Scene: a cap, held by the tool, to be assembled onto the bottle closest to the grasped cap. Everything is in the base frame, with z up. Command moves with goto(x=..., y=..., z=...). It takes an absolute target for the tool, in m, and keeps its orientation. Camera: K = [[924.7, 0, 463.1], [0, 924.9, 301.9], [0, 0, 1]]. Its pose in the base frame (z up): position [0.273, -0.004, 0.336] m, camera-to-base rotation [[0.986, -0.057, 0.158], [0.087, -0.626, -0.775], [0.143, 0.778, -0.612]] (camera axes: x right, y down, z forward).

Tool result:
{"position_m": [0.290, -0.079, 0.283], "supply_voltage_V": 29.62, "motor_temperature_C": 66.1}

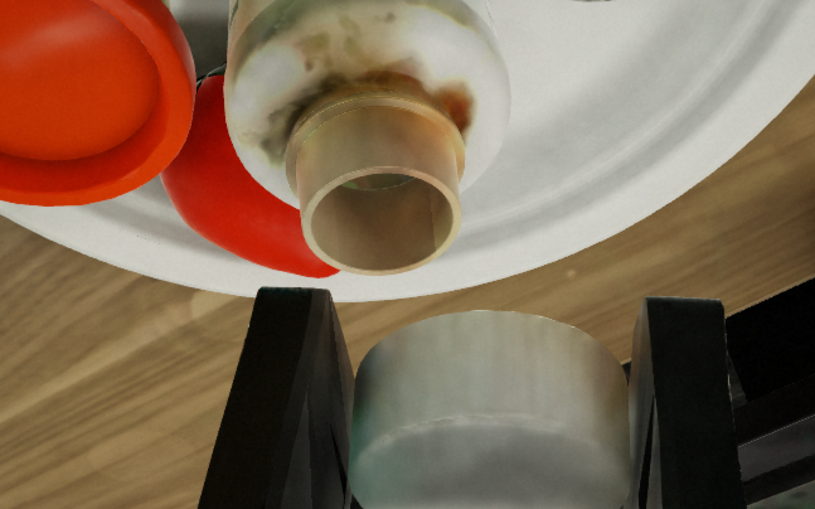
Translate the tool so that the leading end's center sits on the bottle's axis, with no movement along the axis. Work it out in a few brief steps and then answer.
Now at [0.290, -0.079, 0.283]
Move by [-0.007, -0.013, 0.000]
x: 0.290 - 0.007 = 0.283
y: -0.079 - 0.013 = -0.092
z: 0.283 + 0.000 = 0.283
Final answer: goto(x=0.283, y=-0.092, z=0.283)

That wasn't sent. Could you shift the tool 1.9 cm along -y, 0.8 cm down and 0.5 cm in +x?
goto(x=0.295, y=-0.098, z=0.275)

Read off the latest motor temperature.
66.1 C
